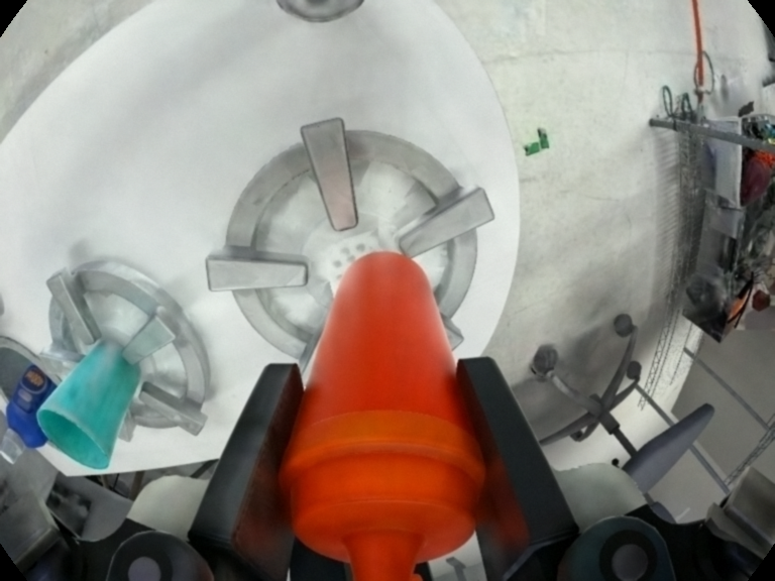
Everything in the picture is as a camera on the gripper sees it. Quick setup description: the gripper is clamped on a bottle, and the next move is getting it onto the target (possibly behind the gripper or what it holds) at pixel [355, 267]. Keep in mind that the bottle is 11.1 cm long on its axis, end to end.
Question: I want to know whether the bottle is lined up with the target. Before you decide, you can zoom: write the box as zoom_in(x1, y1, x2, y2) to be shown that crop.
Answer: zoom_in(240, 70, 690, 520)
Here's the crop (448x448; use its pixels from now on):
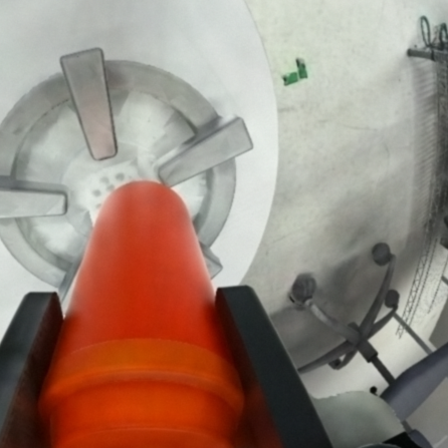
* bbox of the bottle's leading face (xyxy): [98, 179, 189, 262]
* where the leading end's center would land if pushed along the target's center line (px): (130,189)
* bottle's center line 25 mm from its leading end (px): (143,255)
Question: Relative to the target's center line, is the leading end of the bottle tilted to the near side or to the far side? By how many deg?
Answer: 6 degrees to the far side
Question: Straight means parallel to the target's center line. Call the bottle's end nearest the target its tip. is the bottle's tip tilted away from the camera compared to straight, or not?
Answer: yes
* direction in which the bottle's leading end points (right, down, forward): [-0.01, -0.40, 0.92]
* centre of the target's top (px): (115,196)
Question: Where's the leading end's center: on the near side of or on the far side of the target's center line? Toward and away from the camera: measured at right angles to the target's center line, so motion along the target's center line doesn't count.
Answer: near side
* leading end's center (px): (143,223)
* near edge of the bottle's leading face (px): (131,180)
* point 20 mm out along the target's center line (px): (119,214)
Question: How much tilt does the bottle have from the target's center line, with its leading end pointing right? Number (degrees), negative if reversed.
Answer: 9
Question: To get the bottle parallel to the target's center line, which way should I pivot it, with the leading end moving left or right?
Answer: left
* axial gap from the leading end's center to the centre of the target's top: 36.7 mm
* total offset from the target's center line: 8.4 mm
